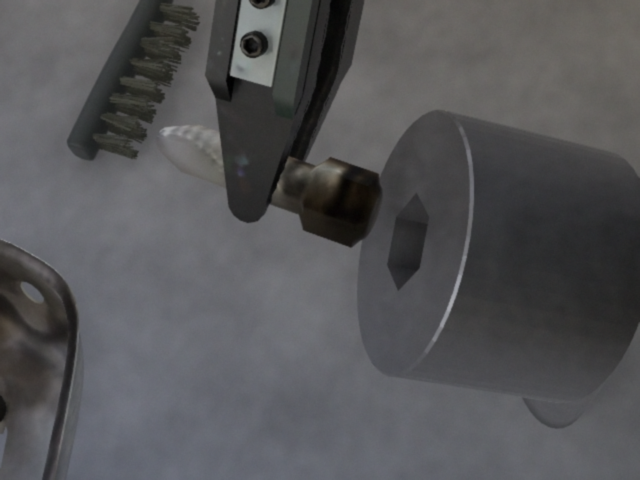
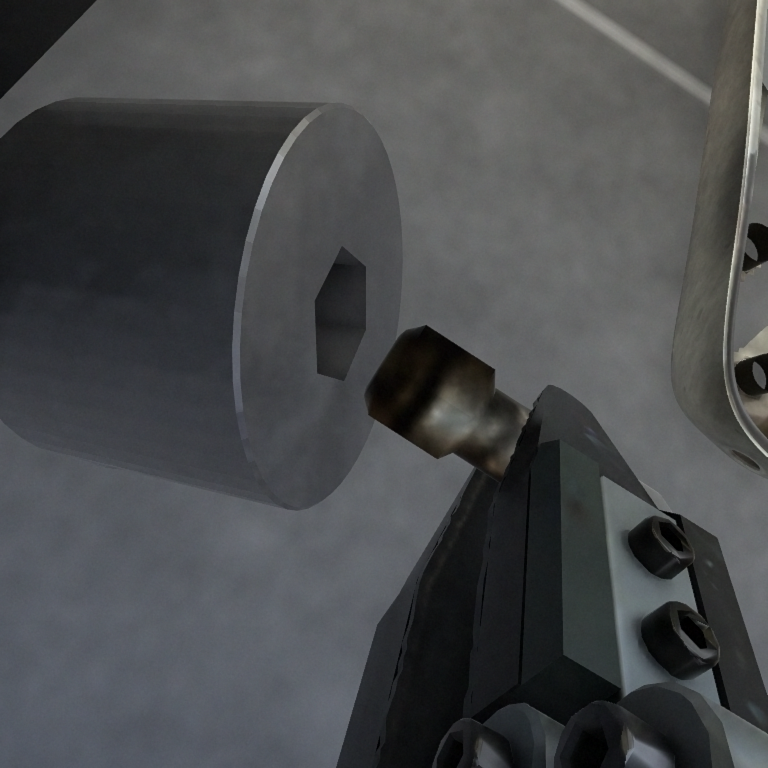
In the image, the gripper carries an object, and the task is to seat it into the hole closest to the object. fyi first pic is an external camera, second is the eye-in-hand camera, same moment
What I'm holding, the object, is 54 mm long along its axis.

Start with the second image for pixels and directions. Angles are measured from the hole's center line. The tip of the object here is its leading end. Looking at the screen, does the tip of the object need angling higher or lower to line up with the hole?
Lower
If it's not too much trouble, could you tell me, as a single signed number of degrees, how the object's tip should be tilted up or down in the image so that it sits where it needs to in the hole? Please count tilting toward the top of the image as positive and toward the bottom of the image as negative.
-25°
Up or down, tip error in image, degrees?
Up 25°
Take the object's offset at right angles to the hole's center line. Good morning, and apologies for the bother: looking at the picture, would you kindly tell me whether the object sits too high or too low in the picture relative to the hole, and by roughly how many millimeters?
Too low, by 6 mm
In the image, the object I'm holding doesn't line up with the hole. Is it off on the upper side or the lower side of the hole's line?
lower
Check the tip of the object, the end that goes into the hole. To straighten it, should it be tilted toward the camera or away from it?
Away from it
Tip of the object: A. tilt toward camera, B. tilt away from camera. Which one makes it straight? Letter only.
B
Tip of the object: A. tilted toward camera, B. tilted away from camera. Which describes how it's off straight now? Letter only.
A
